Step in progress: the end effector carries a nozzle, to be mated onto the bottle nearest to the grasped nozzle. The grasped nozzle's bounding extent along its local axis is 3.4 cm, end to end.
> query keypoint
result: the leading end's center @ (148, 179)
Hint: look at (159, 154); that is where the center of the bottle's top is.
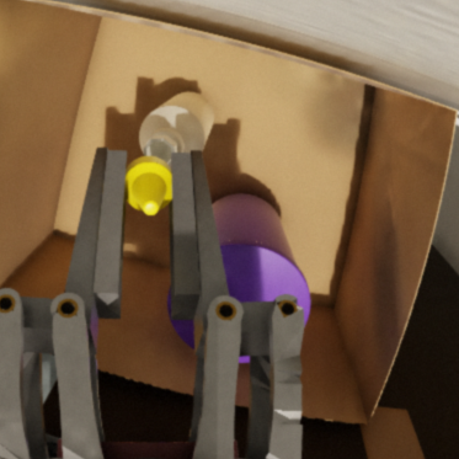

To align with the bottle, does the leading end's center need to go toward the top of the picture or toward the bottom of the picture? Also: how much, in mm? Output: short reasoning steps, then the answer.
Leading end at (148, 179), bottle at (159, 154)
Gap along the axis ≈ 26.5 mm
Pushed straight on, it lands at (160, 163)
Its miss has a component of 8.8 px toward the bottom of the picture
Scale that way ≈ 2.12 px/mm
Offset = 8.8 / 2.12 = 4.2 mm
So: 4.2 mm up

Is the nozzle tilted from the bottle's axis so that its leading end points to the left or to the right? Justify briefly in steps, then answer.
Leading end at (148, 179)
30 mm back along its center line: (150, 204)
If it were straight, that would be at (130, 204)
The difference has a component of 19.8 px to the right
At about 2.89 px/mm, that's 19.8 / 2.89 = 6.9 mm
Its back end leans asin(6.9 / 30) = 13° that way, so its leading end points to the left
So: Left

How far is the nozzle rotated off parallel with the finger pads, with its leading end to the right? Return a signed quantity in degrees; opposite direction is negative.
-1

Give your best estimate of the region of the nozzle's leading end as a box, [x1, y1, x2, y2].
[123, 155, 173, 202]

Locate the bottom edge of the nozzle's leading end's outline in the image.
(149, 202)

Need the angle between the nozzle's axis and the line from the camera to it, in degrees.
16

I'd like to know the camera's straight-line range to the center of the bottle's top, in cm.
20.1 cm

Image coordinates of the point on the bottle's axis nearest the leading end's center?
(146, 169)
